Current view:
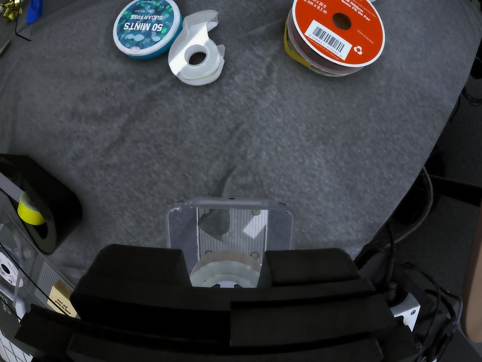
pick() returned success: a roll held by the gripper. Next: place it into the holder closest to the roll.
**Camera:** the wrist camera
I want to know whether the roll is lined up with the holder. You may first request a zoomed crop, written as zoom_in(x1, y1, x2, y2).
zoom_in(150, 160, 350, 360)
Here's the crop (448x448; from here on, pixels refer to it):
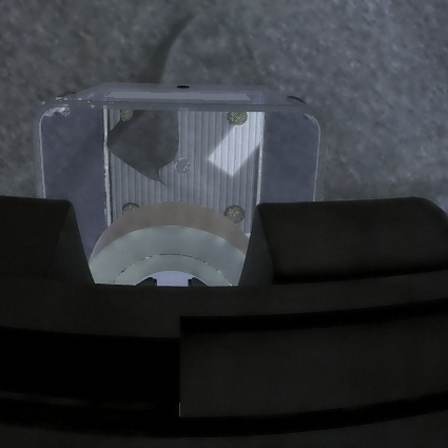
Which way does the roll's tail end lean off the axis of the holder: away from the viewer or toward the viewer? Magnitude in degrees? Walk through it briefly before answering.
If it were straight, the roll would be seen about 33° from end-on
It's seen about 30° from end-on
Its tail end leans 33 - 30 = 3° toward the viewer, so its leading end points away from the viewer
So: toward, 3 degrees
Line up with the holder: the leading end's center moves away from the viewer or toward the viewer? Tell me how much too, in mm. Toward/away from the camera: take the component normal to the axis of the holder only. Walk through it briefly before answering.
Leading end at (174,277), holder at (177,239)
Gap along the axis ≈ 24.7 mm
Pushed straight in, it lands at (177,240)
Its miss has a component of 1.2 px away from the viewer
Scale that way ≈ 2.42 px/mm
Offset = 1.2 / 2.42 = 0.5 mm
So: toward, 0.5 mm
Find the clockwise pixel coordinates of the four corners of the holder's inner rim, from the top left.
(37,106), (322,111), (298,339), (58,333)
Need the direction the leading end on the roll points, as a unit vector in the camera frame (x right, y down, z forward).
[-0.01, -0.10, 0.99]
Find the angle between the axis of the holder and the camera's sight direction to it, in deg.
29 degrees
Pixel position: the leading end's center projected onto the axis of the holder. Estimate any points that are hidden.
(175,276)
